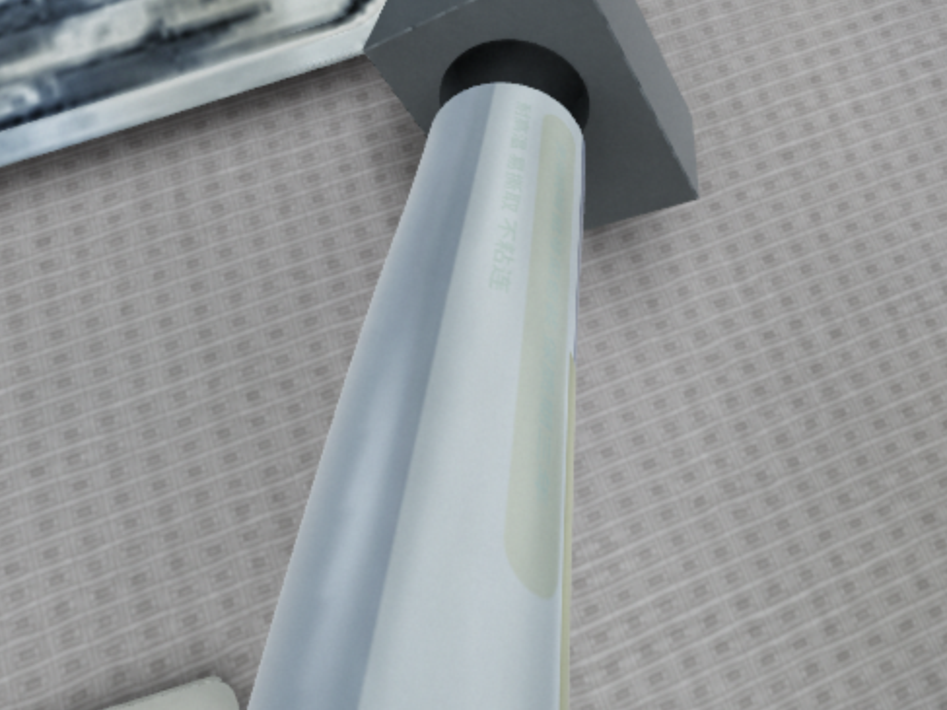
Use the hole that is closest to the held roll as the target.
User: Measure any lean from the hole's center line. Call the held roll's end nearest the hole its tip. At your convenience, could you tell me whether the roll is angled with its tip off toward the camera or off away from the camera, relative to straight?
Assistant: Away
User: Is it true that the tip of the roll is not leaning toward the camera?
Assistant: Yes
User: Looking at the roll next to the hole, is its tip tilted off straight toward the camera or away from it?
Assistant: Its tip is tilted off away from the camera.
